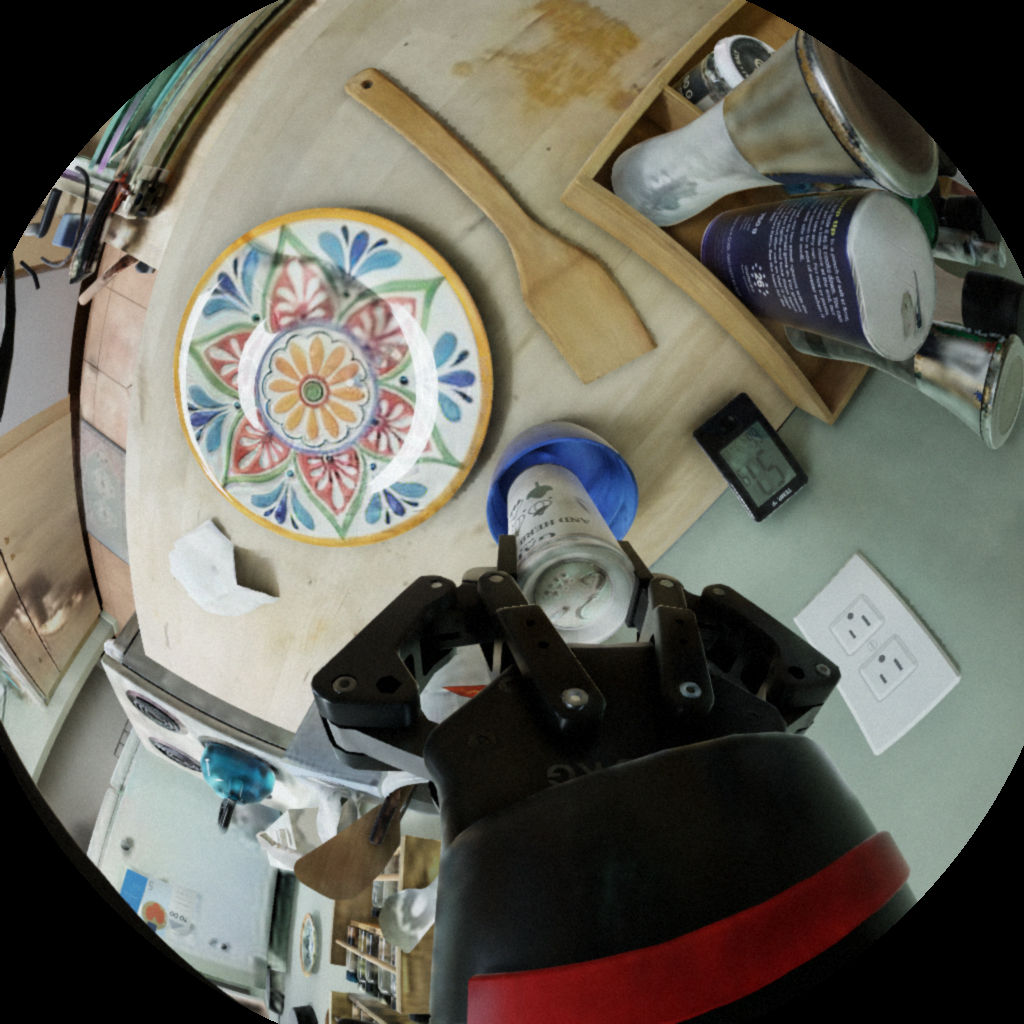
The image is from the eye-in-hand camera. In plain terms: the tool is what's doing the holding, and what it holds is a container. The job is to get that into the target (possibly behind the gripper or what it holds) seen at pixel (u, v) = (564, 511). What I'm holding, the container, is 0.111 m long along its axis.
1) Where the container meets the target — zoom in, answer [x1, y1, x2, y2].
[320, 340, 740, 760]
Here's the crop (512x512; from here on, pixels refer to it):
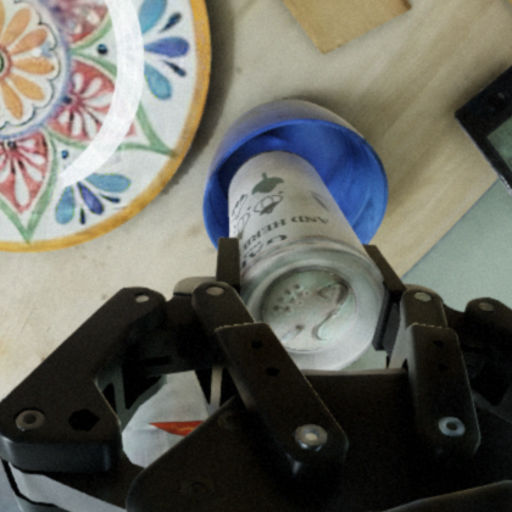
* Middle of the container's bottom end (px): (276, 196)
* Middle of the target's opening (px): (298, 208)
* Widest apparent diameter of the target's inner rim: 180 px
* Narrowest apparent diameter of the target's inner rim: 151 px
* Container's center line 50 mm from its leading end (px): (287, 237)
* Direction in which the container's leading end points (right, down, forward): [-0.01, -0.37, 0.93]
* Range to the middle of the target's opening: 26.8 cm
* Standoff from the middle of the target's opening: 16 mm
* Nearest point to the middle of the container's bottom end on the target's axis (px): (303, 224)
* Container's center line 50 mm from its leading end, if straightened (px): (292, 256)
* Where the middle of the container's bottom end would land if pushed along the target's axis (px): (272, 181)
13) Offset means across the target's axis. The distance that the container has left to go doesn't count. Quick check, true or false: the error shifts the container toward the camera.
True
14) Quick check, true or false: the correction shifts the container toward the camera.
False
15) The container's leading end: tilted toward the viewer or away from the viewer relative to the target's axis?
Away
